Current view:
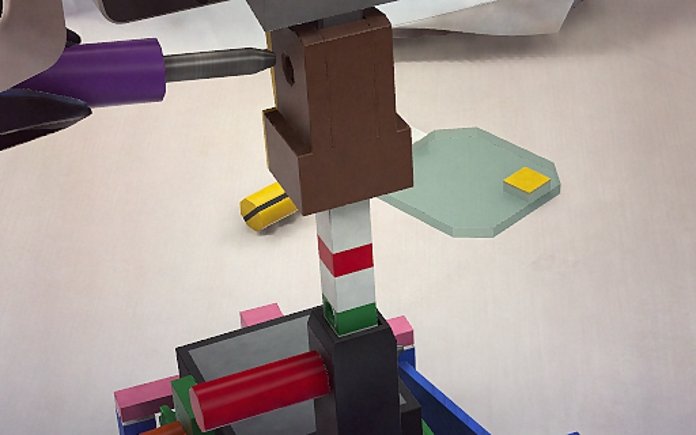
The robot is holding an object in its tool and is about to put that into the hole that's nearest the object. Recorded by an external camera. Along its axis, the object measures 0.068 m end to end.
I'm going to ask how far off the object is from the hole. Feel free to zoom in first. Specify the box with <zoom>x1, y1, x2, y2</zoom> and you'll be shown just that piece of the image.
<zoom>150, 0, 300, 150</zoom>
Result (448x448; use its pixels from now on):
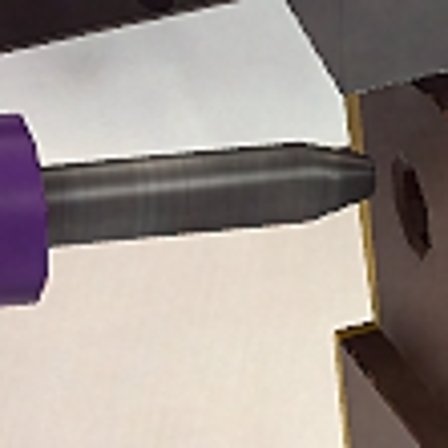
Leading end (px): [371, 175]
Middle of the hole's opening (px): [411, 205]
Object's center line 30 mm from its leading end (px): [31, 208]
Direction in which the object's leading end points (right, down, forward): [0.96, -0.12, 0.27]
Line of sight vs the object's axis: 76.5 deg
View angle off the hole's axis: 73.9 deg
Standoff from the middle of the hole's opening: 0.26 cm
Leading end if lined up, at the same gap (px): [383, 212]
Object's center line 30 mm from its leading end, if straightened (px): [42, 256]
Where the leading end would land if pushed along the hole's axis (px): [400, 168]
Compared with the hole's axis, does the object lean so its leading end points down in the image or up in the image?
Down
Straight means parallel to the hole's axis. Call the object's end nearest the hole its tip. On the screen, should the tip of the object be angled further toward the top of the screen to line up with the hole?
Yes
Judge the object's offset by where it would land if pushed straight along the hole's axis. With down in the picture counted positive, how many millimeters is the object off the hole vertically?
-3.3 mm
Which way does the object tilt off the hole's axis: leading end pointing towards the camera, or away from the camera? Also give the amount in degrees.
Towards, 2.0 deg
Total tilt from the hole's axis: 8.3 deg
